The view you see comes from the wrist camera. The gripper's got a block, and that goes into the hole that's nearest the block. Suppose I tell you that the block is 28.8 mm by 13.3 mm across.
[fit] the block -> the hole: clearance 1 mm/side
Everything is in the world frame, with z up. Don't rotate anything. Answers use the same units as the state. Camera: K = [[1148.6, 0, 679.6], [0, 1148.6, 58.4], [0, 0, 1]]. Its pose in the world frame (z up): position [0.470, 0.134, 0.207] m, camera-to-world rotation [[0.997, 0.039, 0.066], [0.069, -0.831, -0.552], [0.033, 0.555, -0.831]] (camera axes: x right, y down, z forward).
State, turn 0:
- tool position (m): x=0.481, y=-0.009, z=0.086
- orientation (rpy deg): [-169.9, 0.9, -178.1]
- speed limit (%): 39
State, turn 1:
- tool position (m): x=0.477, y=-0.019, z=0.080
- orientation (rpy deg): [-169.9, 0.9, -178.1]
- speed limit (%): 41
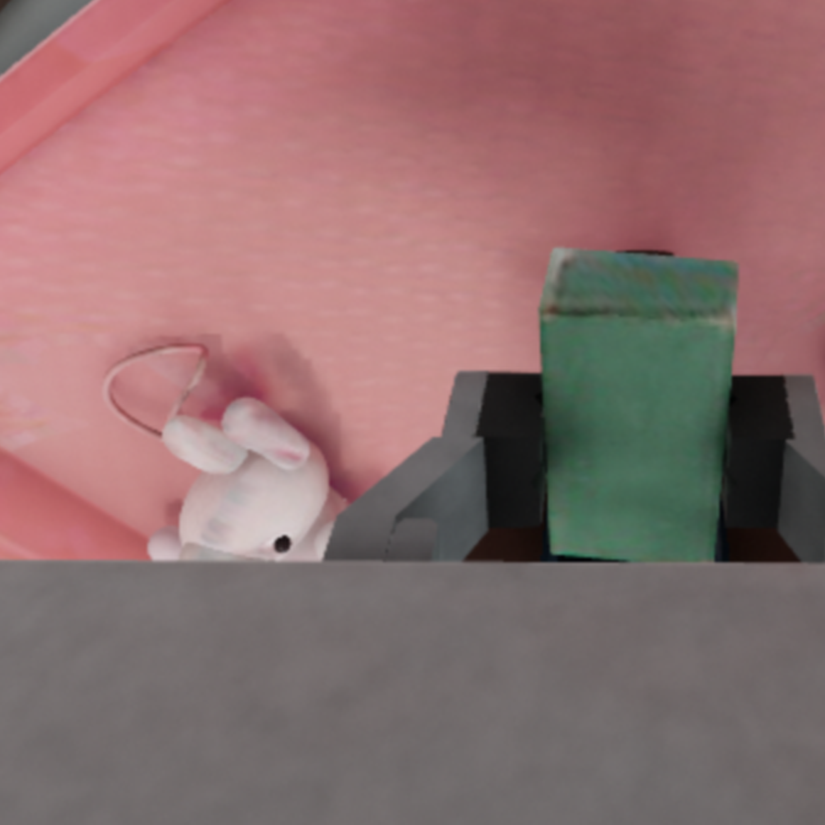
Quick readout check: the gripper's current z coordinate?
0.080
